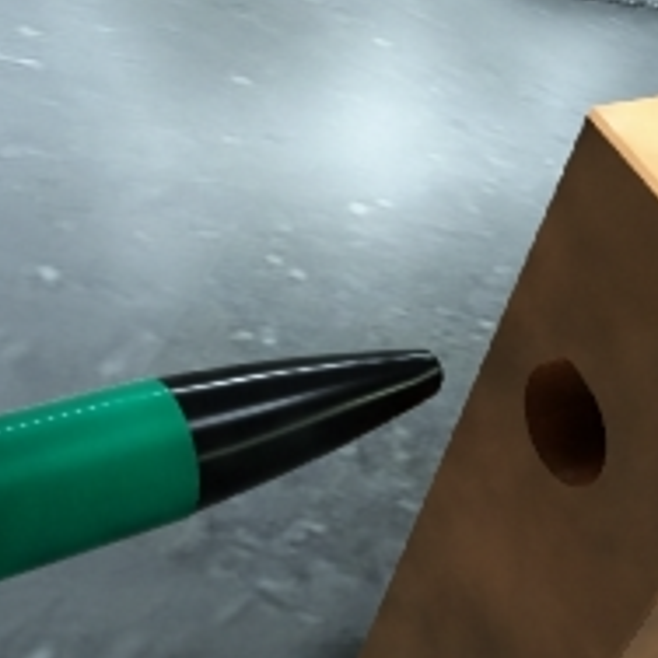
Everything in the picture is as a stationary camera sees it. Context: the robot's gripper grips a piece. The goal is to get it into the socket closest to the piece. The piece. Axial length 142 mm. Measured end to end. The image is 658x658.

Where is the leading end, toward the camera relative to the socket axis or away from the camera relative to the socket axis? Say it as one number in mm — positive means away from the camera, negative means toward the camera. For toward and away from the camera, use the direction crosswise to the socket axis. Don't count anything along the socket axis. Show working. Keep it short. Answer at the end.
Leading end at (432, 370), socket at (564, 421)
Gap along the axis ≈ 9.6 mm
Pushed straight in, it lands at (528, 343)
Its miss has a component of 11.2 px away from the camera
Scale that way ≈ 6.9 px/mm
Offset = 11.2 / 6.9 = 1.6 mm
Final answer: 1.6
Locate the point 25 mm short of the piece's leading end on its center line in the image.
(125, 459)
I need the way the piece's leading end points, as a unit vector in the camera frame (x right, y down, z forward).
[0.74, -0.20, 0.64]
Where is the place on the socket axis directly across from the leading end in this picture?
(468, 453)
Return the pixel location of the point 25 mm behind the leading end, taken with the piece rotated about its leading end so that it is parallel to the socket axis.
(120, 460)
